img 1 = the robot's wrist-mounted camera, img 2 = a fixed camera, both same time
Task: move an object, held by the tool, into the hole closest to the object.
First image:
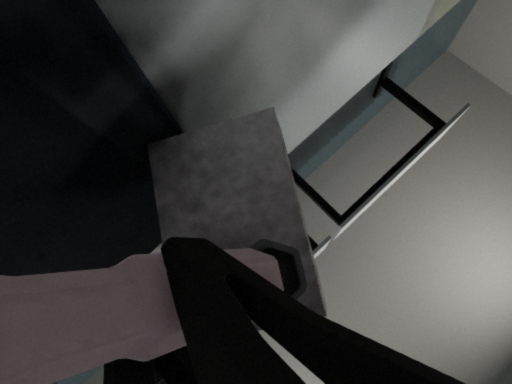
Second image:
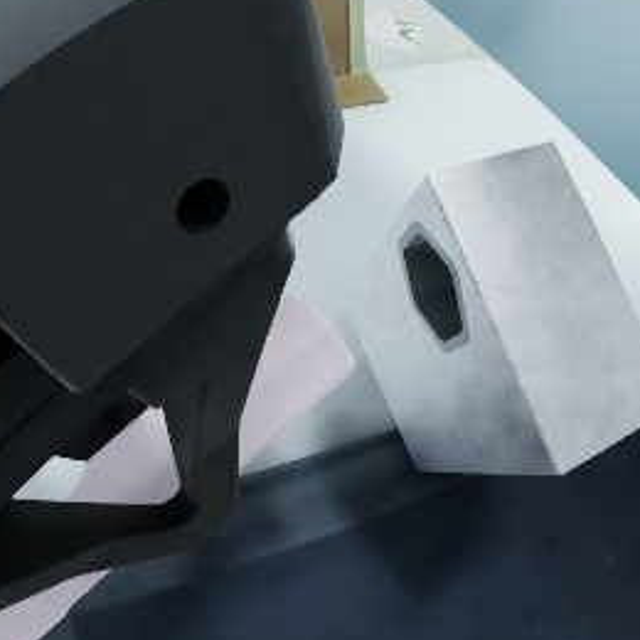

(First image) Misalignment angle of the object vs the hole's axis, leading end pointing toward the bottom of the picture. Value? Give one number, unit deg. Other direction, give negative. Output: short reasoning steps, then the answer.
Leading end at (256, 280)
50 mm back along its center line: (150, 303)
If it were straight, that would be at (212, 289)
The difference has a component of 16.4 px toward the bottom of the picture
At about 4.74 px/mm, that's 16.4 / 4.74 = 3.5 mm
Its tail end leans asin(3.5 / 50) = 4° that way, so its leading end points toward the top of the picture
Answer: -4
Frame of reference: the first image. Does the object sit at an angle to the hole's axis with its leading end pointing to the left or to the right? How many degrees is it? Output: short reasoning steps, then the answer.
Leading end at (256, 280)
50 mm back along its center line: (150, 303)
If it were straight, that would be at (212, 289)
The difference has a component of 65.2 px to the left
At about 4.29 px/mm, that's 65.2 / 4.29 = 15.2 mm
Its tail end leans asin(15.2 / 50) = 18° that way, so its leading end points to the right
Answer: 18 deg right
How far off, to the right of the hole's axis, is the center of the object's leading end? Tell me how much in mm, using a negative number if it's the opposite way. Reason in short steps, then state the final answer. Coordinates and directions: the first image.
Leading end at (256, 280), hole at (269, 276)
Gap along the axis ≈ 26.4 mm
Pushed straight in, it lands at (268, 277)
Its miss has a component of 0.8 px to the left
Scale that way ≈ 2.34 px/mm
Offset = 0.8 / 2.34 = 0.3 mm
Answer: -0.3
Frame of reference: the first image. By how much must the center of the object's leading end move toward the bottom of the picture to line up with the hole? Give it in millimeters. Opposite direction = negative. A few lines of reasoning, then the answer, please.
Leading end at (256, 280), hole at (269, 276)
Gap along the axis ≈ 26.4 mm
Pushed straight in, it lands at (268, 277)
Its miss has a component of 1.6 px toward the bottom of the picture
Scale that way ≈ 2.44 px/mm
Offset = 1.6 / 2.44 = 0.7 mm
Answer: -0.7
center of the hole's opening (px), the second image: (431, 289)
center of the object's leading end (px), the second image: (323, 332)
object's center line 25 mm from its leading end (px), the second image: (231, 409)
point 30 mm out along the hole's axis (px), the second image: (306, 336)
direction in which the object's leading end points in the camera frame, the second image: [0.69, -0.61, 0.39]
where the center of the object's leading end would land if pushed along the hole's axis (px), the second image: (433, 290)
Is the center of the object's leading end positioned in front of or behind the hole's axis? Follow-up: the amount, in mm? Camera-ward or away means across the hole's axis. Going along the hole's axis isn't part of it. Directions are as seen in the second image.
0.6 mm in front
